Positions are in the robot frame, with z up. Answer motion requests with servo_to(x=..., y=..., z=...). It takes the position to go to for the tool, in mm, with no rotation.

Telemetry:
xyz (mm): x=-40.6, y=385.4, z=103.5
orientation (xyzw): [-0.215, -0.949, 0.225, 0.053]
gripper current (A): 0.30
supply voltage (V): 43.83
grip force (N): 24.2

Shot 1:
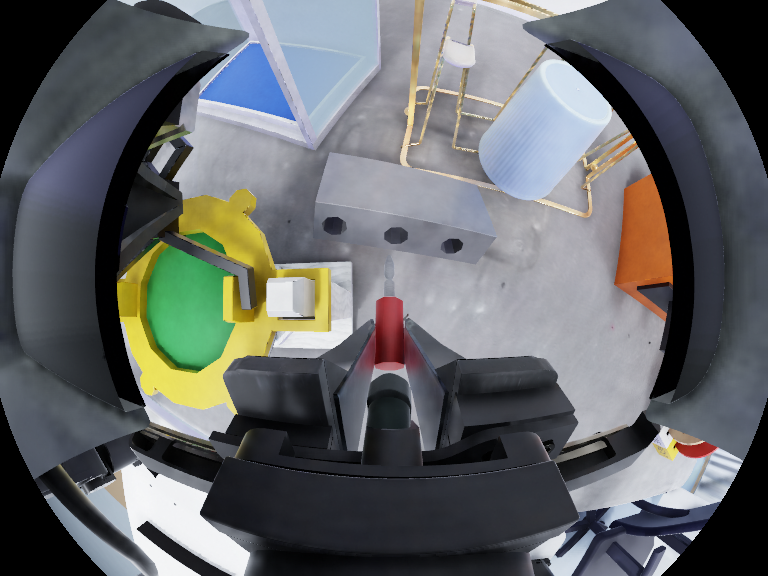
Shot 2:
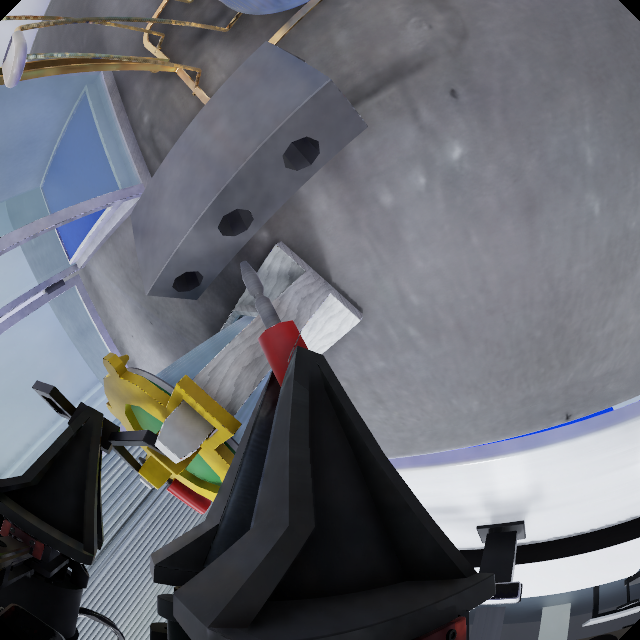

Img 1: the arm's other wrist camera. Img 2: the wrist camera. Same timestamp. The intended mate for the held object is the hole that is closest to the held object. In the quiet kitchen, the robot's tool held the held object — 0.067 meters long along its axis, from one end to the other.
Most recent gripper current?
0.30 A
